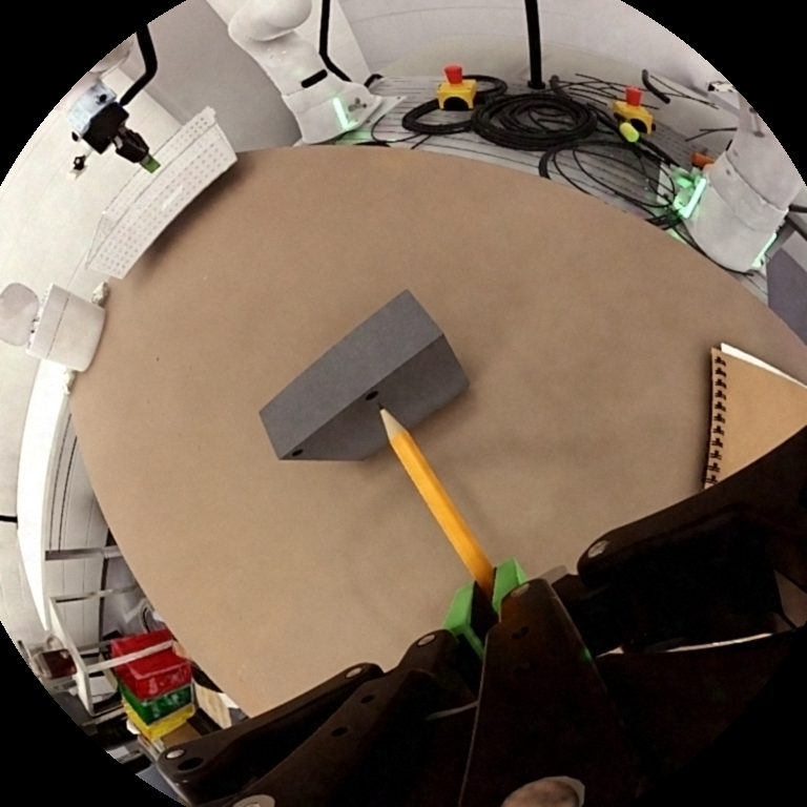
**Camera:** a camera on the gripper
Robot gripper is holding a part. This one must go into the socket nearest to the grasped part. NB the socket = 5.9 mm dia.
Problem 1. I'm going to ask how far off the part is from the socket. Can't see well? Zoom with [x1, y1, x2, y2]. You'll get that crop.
[310, 370, 430, 490]
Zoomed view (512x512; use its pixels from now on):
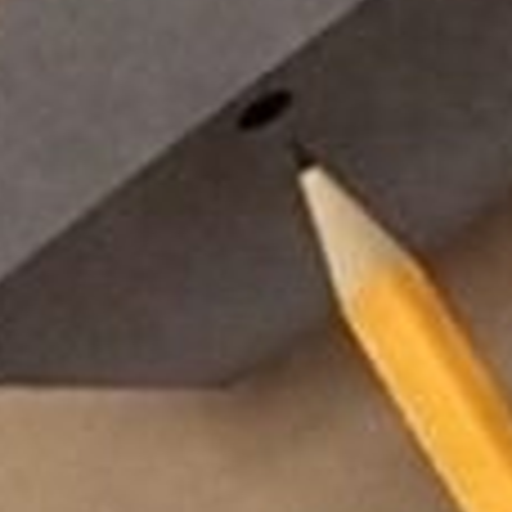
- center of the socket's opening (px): (265, 109)
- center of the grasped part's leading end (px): (288, 136)
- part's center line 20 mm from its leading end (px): (403, 326)
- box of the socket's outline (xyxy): [237, 89, 293, 129]
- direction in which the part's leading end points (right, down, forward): [-0.51, -0.80, 0.32]
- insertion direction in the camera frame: [-0.52, -0.80, 0.31]
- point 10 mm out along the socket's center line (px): (319, 197)
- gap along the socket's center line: 4.8 mm
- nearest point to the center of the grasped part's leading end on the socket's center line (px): (291, 151)
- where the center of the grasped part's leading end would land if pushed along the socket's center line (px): (262, 94)
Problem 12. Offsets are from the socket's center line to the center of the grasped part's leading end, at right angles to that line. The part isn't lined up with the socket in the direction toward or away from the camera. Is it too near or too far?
Too near
